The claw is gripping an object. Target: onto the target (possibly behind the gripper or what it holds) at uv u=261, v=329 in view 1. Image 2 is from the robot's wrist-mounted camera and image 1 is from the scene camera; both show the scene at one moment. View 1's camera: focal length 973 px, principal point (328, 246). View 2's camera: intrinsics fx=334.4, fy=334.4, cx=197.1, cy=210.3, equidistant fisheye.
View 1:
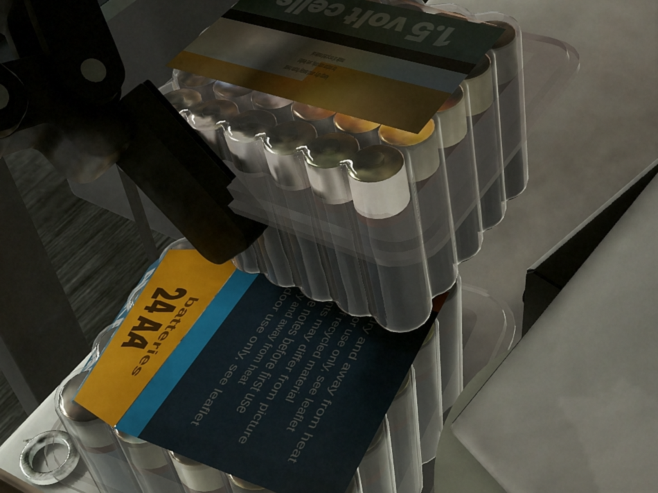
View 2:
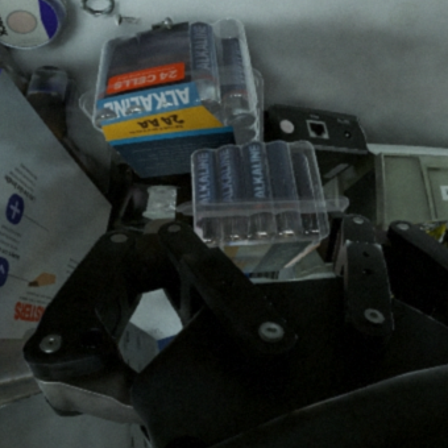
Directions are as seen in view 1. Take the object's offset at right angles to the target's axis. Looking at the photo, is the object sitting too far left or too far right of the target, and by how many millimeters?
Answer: Too far right, 25.3 mm
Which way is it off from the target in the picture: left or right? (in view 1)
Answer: Right
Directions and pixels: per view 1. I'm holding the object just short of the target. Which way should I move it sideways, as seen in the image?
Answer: Left.
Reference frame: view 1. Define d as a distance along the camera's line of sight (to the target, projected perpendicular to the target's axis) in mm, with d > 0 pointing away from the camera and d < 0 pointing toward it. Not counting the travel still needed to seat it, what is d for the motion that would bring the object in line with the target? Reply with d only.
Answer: -17.8
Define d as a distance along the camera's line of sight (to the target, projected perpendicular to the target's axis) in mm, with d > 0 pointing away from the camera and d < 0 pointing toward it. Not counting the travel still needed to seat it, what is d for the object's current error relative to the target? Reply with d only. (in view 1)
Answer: 17.8
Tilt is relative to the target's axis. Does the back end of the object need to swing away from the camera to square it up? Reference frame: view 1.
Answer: No
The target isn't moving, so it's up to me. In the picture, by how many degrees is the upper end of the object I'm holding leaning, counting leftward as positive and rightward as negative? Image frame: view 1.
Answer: 4°
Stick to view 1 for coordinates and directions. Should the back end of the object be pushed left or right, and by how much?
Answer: Right, 4°
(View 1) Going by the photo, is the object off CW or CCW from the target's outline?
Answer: It's off 9° CW.
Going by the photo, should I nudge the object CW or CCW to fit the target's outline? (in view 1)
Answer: Nudge it 9° CCW.
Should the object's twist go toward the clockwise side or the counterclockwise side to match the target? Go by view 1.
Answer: counterclockwise
